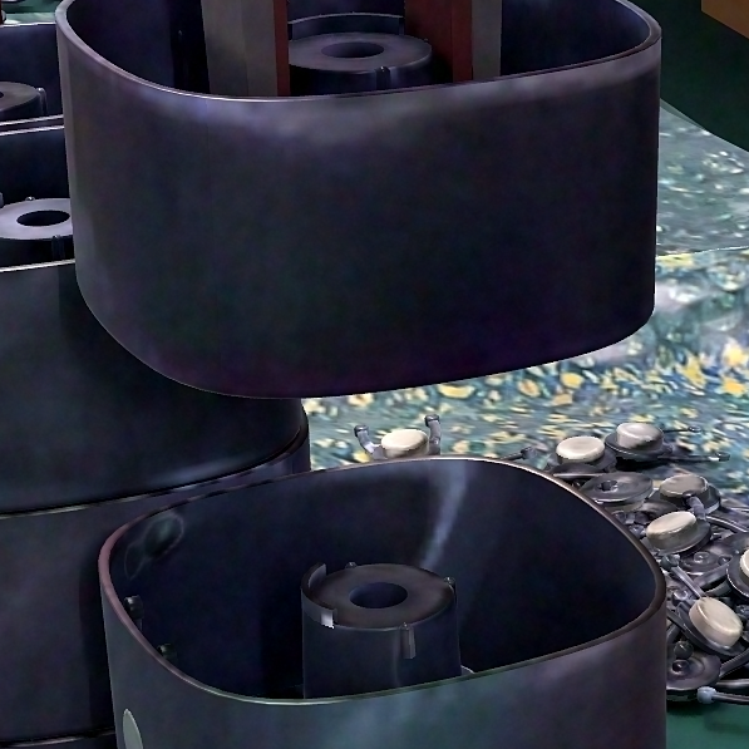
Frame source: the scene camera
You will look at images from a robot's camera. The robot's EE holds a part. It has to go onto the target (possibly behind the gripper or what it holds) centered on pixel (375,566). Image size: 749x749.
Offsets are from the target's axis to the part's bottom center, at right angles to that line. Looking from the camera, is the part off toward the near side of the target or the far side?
Far side
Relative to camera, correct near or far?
Near
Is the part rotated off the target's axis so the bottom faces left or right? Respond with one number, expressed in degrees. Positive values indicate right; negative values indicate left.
-1
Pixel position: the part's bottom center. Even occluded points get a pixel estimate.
(359, 293)
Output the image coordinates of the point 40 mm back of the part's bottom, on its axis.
(352, 34)
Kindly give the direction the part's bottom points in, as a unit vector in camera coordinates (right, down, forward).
[0.02, 0.92, 0.38]
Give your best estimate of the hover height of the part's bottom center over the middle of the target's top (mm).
43.7 mm
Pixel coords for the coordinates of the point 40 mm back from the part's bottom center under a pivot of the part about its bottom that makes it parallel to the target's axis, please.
(345, 34)
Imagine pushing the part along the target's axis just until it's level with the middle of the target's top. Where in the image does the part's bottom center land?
(373, 554)
